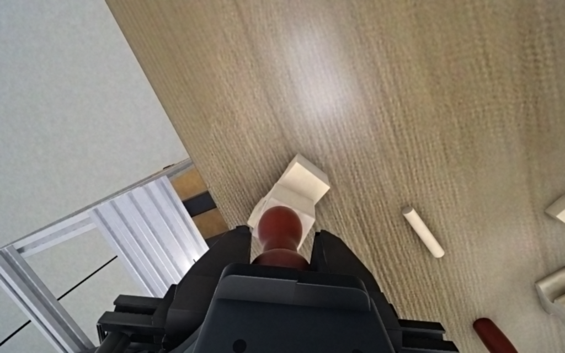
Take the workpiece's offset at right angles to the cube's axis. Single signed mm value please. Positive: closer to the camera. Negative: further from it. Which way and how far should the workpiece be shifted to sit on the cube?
-4
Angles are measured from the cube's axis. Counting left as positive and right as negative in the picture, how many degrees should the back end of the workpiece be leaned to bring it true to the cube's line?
6.2°
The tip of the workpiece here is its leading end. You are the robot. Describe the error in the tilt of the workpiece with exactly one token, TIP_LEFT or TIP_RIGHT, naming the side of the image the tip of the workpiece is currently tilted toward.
TIP_LEFT
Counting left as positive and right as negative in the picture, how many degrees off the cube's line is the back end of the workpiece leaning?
-6.2°
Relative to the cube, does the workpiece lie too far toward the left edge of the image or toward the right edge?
It lies too far toward the left edge.
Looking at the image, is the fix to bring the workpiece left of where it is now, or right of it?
The fix is to bring it right.
